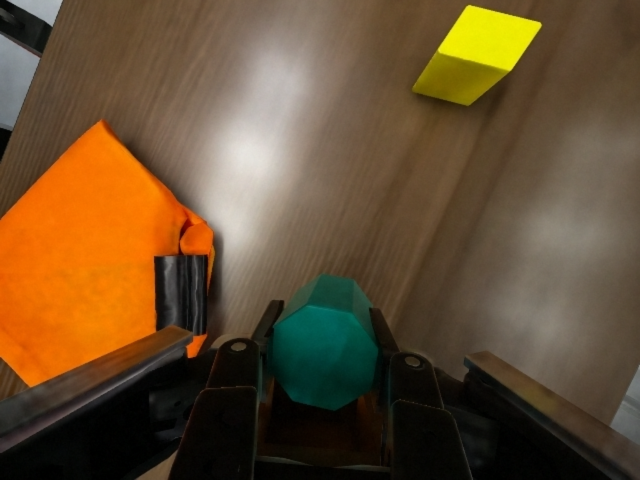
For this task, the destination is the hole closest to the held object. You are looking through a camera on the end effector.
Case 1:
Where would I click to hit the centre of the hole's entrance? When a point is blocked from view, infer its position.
(316,404)
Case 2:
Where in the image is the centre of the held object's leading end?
(320,372)
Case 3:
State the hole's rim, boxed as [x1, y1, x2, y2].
[252, 372, 378, 453]
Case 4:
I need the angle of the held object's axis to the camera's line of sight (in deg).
55°
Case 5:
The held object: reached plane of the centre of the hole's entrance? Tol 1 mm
No
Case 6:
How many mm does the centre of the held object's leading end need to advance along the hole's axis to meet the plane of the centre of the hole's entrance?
11.2 mm
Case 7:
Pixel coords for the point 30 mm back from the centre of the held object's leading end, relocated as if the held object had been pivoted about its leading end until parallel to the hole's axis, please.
(327,303)
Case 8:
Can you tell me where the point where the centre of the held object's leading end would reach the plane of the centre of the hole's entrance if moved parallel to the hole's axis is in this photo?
(318,397)
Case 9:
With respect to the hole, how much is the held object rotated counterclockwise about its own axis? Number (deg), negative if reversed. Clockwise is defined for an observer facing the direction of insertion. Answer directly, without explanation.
-7
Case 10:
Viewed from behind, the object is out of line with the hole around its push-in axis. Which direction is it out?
Clockwise
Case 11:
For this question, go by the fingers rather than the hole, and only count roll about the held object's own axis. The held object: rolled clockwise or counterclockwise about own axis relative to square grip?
Clockwise
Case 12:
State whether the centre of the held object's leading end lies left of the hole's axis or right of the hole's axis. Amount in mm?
Right, 0.7 mm
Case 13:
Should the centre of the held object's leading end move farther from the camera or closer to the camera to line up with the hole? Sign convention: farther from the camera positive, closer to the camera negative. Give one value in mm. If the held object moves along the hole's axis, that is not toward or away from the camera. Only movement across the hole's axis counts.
-4.8
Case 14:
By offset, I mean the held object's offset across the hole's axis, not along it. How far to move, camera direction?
4.8 mm toward the camera.
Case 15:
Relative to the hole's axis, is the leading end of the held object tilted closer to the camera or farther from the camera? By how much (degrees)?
Farther, 7°
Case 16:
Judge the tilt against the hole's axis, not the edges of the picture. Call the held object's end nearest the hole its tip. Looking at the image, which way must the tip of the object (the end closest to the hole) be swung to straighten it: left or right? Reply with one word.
right
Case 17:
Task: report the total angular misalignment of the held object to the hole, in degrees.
8°
